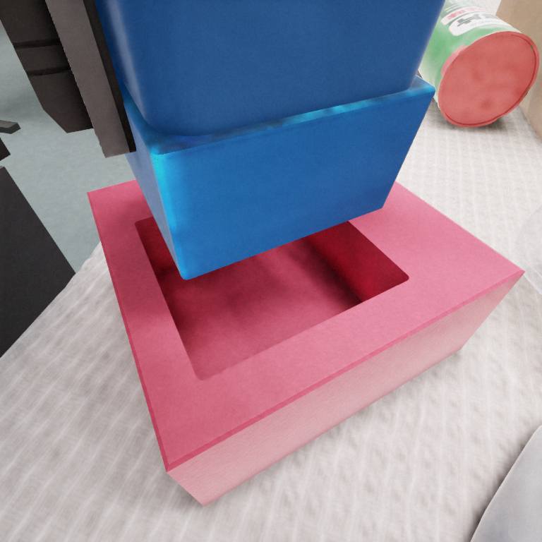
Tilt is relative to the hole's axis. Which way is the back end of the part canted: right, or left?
It's canted right.

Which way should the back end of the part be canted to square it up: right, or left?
It should be canted left.

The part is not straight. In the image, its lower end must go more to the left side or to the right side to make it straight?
right

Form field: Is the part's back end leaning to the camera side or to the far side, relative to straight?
The back end leans 6° to the camera side.

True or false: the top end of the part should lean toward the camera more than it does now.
False

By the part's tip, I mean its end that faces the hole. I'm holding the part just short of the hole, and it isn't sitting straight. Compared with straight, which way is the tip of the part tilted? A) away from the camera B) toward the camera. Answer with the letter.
A

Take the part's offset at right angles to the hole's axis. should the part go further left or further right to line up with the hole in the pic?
further right

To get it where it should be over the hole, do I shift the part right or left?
right

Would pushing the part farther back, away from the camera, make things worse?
Yes

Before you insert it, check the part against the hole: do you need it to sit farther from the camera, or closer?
Closer
